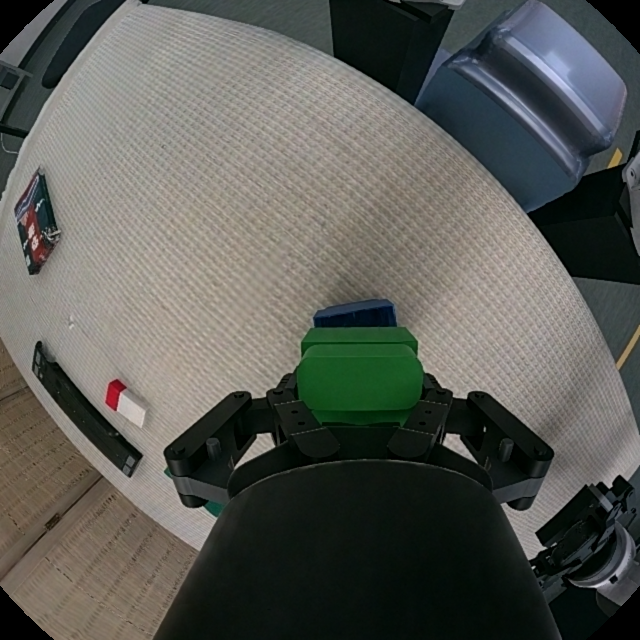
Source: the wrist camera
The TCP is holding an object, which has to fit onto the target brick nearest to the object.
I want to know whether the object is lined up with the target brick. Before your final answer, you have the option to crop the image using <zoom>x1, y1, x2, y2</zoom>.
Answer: <zoom>250, 260, 460, 470</zoom>
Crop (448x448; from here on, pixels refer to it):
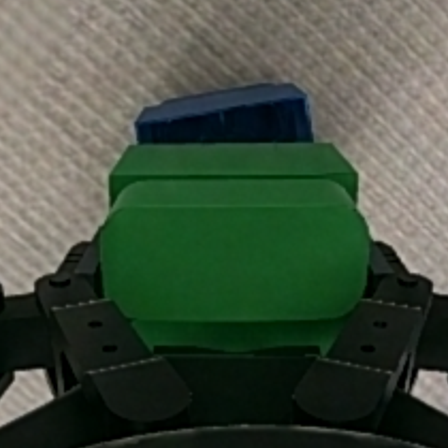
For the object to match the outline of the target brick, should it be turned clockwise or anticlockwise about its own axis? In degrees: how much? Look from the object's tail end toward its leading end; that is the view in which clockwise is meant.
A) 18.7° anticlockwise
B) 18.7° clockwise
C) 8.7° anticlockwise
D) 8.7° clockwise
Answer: C
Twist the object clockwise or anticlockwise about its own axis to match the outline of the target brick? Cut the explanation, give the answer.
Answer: Anticlockwise
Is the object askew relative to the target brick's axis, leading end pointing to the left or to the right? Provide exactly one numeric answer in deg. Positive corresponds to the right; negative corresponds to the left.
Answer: 1.3
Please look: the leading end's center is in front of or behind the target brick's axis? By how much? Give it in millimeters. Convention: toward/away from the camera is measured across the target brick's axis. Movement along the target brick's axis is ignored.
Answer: 6.0 mm behind
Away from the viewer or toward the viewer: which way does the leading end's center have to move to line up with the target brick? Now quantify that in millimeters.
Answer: 6.0 mm toward
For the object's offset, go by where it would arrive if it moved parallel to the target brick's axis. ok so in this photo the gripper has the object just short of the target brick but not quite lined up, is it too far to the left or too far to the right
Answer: too far to the left
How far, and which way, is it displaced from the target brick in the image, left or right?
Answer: 3.5 mm left
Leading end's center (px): (230, 239)
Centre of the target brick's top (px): (233, 191)
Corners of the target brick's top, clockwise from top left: (133, 121), (306, 93), (326, 256), (164, 281)
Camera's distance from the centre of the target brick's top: 22.3 cm
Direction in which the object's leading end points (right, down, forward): [0.11, -0.19, 0.98]
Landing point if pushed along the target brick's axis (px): (226, 208)
